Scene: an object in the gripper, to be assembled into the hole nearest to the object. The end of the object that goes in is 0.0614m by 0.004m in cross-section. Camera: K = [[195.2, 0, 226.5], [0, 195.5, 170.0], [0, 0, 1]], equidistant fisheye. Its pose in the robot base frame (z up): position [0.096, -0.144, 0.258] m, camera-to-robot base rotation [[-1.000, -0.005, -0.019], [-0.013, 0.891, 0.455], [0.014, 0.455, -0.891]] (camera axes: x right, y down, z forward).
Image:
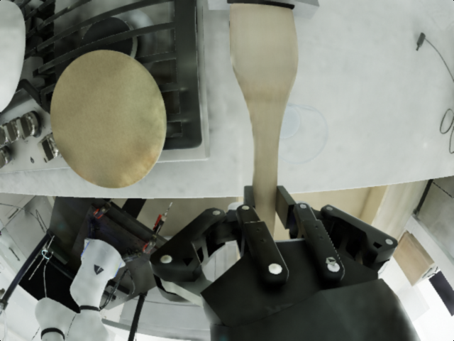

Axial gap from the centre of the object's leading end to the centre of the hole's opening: 3.2 mm
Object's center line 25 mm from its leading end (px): [263, 25]
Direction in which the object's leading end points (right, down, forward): [0.00, -0.98, -0.19]
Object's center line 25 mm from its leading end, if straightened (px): [263, 23]
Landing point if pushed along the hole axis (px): [261, 2]

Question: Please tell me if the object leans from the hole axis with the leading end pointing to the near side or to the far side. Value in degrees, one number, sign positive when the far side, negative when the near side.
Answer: -7

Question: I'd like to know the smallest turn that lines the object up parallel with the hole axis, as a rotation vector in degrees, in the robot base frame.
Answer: [7, 0, 0]

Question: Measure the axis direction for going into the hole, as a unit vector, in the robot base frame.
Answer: [0.00, -0.92, -0.39]
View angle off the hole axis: 45°
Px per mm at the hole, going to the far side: 0.7
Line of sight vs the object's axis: 52°

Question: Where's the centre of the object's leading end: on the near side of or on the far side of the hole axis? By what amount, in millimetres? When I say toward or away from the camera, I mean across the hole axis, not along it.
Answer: 0.1 mm to the near side

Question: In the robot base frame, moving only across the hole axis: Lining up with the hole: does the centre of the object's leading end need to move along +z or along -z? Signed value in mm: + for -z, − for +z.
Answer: +0.1
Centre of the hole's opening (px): [261, 2]
